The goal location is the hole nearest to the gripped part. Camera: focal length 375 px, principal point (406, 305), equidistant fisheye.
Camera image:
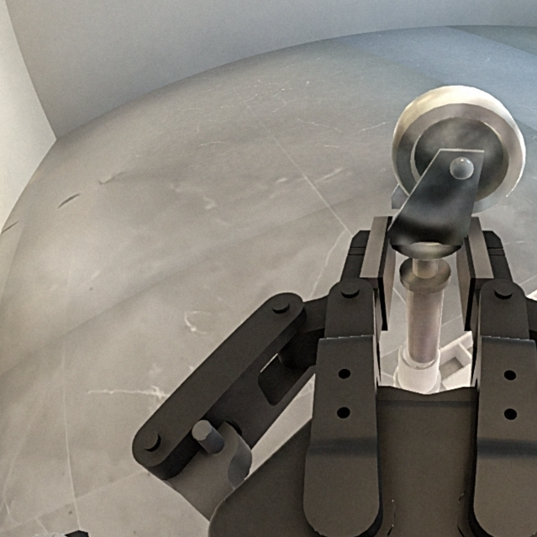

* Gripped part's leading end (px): (422, 353)
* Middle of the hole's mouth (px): (419, 352)
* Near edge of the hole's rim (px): (418, 366)
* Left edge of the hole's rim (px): (403, 351)
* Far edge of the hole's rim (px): (420, 339)
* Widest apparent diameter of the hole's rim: 32 px
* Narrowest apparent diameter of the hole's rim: 27 px
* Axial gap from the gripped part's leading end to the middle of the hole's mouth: 2.4 mm
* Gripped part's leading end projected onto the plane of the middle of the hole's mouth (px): (422, 356)

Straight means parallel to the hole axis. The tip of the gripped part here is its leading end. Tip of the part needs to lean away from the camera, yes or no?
Yes

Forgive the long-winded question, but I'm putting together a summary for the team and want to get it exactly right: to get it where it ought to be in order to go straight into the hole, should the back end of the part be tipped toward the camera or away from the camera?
Toward

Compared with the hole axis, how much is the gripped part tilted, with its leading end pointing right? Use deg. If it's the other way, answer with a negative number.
+1

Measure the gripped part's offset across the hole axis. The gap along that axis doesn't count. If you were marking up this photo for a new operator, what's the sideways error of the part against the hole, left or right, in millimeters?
Right, 1.6 mm

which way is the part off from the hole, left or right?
right

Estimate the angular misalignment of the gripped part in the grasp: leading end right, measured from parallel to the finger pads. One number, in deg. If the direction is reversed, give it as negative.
-2

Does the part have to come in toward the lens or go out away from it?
out
